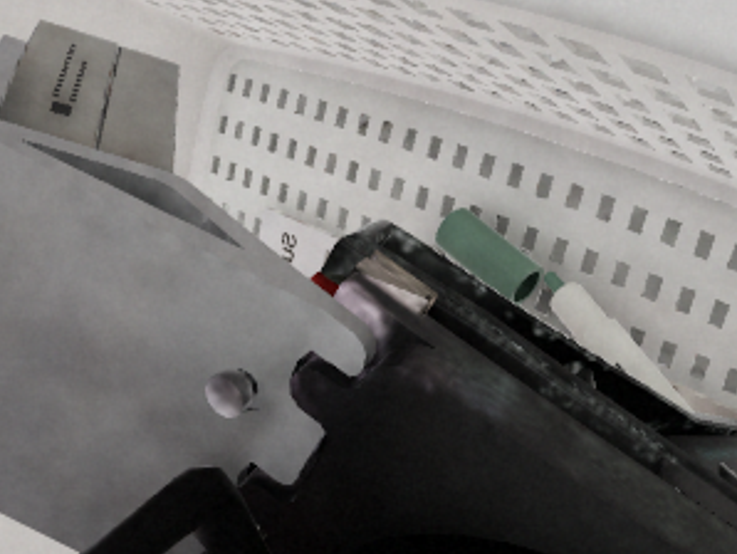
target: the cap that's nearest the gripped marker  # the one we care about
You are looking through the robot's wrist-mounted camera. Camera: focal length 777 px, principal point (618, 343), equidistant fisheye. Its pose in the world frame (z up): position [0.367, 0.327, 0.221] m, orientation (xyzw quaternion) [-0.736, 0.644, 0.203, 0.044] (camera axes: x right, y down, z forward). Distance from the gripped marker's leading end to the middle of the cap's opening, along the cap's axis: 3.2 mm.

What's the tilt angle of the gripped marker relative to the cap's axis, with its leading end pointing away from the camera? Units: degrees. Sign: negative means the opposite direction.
11

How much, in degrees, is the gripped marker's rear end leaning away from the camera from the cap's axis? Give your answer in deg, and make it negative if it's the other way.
-11
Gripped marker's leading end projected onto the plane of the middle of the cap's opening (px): (538, 267)

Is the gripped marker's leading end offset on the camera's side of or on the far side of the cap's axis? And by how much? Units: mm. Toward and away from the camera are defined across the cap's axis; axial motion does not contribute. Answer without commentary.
Camera's side, 2.1 mm

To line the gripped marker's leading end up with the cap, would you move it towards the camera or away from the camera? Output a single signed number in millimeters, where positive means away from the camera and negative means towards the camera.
2.1

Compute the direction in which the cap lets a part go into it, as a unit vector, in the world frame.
[0.47, 0.88, -0.04]
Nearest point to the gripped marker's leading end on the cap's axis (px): (535, 293)
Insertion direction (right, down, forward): [-0.77, -0.61, 0.21]

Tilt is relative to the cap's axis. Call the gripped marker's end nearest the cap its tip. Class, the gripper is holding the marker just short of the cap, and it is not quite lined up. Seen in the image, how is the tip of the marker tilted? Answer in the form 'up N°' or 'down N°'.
up 11°

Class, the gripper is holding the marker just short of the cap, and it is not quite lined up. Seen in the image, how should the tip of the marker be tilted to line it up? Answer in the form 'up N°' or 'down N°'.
down 11°

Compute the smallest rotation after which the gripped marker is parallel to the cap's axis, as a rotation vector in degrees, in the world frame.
[13, -6, 6]
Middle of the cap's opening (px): (526, 286)
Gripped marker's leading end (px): (547, 274)
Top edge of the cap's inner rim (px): (538, 272)

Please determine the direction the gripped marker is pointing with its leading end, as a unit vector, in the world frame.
[0.54, 0.79, -0.29]
